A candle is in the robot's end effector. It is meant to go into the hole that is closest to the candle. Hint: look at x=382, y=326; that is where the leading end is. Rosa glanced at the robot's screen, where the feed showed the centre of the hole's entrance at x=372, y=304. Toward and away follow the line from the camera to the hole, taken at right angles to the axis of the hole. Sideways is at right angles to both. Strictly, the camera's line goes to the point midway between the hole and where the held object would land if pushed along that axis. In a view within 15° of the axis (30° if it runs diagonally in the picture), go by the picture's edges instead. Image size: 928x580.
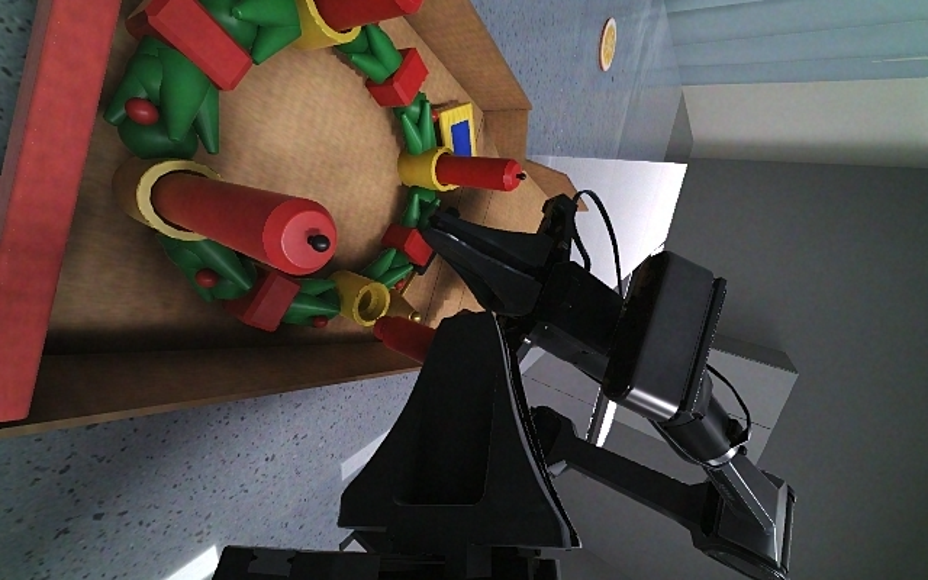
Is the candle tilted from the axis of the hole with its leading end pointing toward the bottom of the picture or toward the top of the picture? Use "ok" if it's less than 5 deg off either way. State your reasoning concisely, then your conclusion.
Leading end at x=382, y=326
30 mm back along its center line: x=424, y=344
If it were straight, that would be at x=427, y=347
The difference has a component of 2.0 px toward the top of the picture
At about 2.28 px/mm, that's 2.0 / 2.28 = 0.9 mm
Its rear end leans asin(0.9 / 30) = 2° that way, so its leading end points toward the bottom of the picture
Answer: ok
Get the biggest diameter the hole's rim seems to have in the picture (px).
36 px
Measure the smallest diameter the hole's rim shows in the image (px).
26 px
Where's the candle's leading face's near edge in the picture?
x=373, y=323
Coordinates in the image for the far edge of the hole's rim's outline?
x=383, y=309
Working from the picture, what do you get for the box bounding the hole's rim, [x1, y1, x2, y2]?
[358, 287, 386, 321]
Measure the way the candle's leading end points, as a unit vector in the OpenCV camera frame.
[-0.77, -0.20, 0.60]
